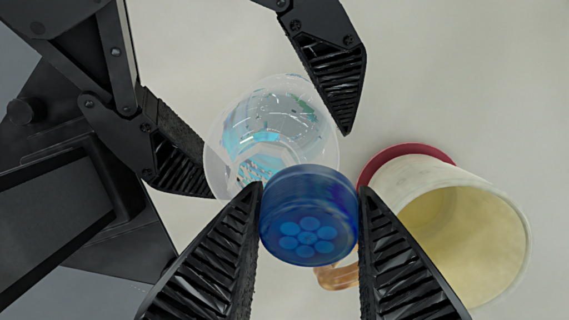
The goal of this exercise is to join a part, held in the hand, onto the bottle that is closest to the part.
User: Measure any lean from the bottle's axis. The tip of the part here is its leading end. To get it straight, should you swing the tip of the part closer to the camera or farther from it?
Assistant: farther

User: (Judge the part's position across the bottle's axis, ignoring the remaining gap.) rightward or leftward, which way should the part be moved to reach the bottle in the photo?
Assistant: leftward

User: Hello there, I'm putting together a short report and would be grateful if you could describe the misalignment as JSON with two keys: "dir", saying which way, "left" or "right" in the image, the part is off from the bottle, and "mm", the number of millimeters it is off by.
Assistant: {"dir": "right", "mm": 16.5}
